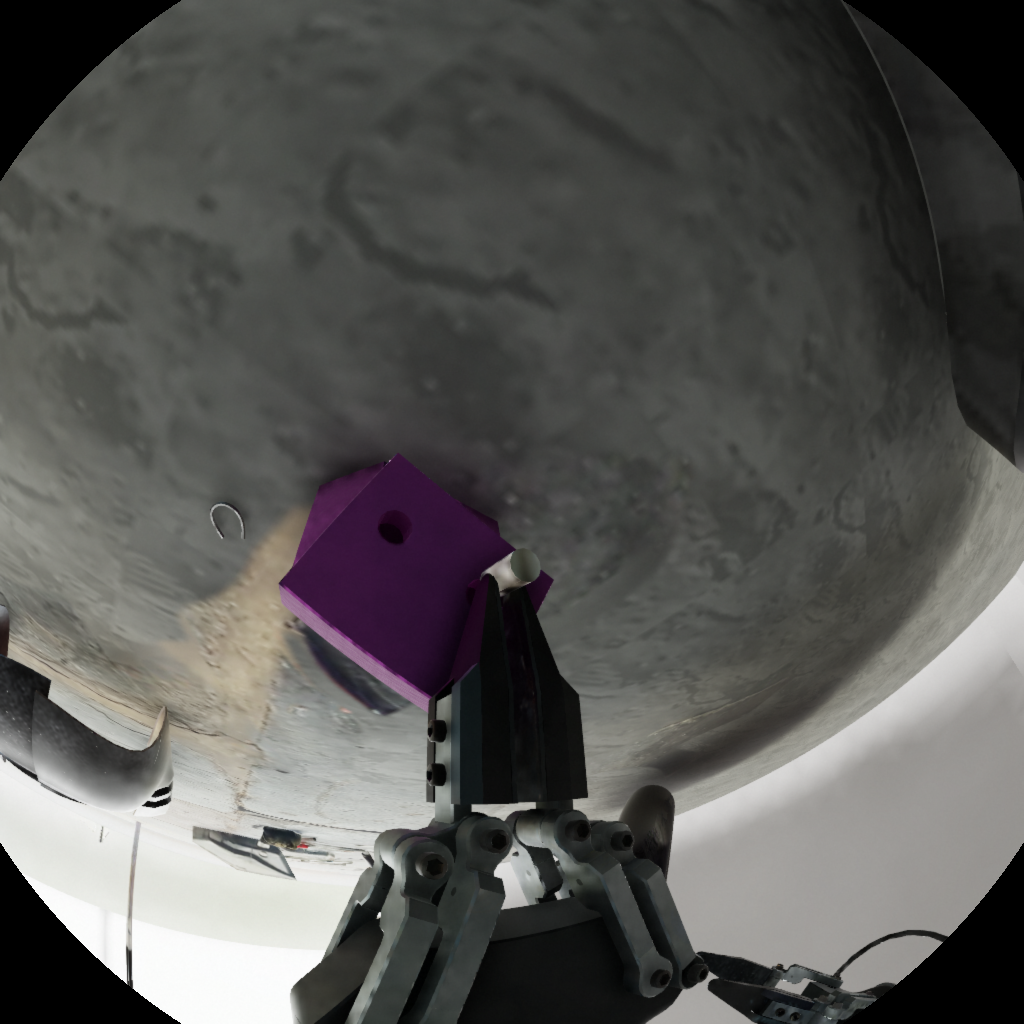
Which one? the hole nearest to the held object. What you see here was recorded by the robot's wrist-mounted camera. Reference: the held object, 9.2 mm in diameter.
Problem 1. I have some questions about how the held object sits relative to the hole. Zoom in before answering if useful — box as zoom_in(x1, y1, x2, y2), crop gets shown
zoom_in(450, 540, 560, 650)
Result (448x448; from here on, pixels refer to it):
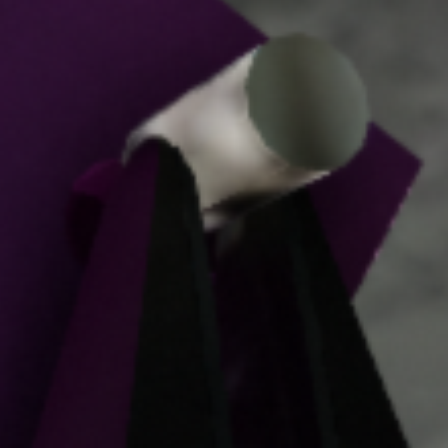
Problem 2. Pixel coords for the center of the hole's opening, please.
(130, 226)
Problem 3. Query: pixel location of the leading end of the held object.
(179, 174)
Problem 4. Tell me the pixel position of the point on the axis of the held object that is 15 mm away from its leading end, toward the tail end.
(286, 114)
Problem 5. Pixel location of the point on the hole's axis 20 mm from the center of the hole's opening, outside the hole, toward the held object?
(264, 158)
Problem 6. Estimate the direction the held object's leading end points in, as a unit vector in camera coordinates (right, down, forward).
[-0.49, 0.39, 0.78]
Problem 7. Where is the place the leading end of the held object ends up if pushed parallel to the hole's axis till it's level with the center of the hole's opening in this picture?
(154, 188)
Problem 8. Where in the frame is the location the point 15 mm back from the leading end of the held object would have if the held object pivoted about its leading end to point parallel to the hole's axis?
(283, 118)
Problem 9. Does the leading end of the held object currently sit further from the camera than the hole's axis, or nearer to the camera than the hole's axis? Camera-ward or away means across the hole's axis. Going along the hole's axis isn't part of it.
Further
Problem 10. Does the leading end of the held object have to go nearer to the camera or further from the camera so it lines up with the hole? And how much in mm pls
Nearer, 3.2 mm
